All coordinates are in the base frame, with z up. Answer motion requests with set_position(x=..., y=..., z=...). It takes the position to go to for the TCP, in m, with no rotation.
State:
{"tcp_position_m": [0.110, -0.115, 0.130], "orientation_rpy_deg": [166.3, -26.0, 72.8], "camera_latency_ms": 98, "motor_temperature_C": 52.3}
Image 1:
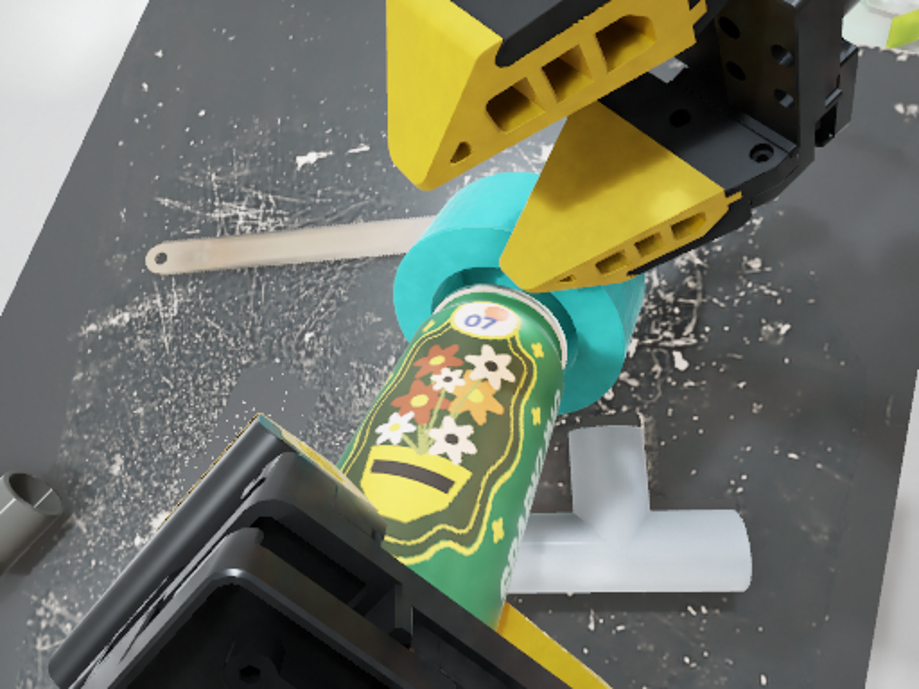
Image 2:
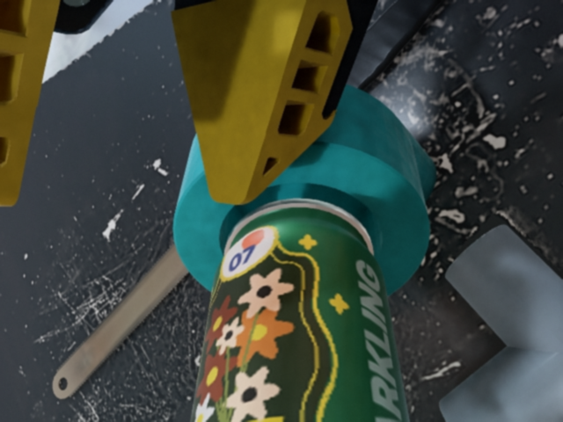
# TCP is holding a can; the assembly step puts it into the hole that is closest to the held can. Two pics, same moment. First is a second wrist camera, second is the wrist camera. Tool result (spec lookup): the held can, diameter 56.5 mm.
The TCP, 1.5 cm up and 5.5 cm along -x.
set_position(x=0.055, y=-0.115, z=0.145)
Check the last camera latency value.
98 ms
